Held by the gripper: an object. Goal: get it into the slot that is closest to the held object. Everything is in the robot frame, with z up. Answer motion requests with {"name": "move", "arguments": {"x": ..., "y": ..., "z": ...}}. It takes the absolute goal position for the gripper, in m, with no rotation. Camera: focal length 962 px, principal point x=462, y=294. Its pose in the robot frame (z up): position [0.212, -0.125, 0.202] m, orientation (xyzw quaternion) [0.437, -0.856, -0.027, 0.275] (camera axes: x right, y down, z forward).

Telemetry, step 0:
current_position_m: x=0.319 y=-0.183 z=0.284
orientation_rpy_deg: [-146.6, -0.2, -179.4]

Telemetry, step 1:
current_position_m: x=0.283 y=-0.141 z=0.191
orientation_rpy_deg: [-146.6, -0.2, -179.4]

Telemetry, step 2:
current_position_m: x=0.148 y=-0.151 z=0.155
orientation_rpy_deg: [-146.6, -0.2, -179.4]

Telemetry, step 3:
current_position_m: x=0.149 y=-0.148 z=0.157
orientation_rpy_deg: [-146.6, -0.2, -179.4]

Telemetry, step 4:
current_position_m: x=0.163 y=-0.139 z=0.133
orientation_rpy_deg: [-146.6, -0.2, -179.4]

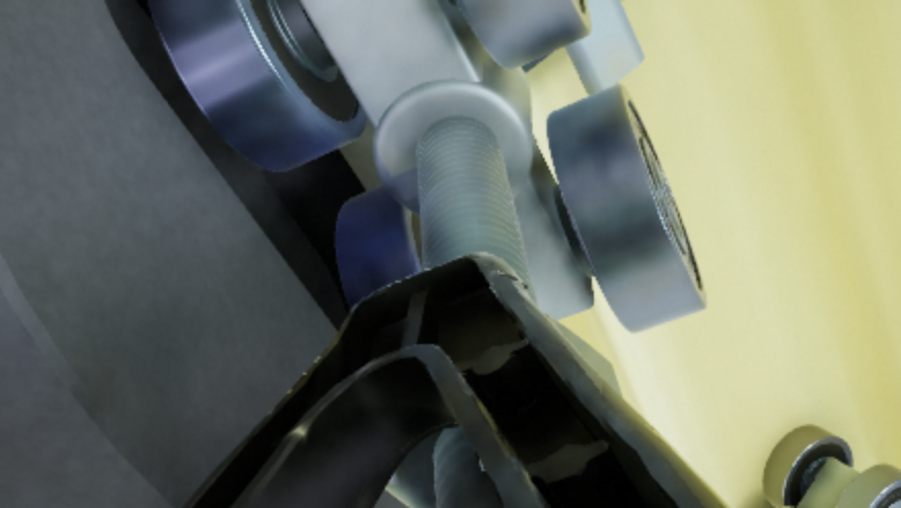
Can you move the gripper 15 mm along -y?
{"name": "move", "arguments": {"x": 0.163, "y": -0.154, "z": 0.133}}

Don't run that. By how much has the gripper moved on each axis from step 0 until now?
x=-0.156 y=0.044 z=-0.151
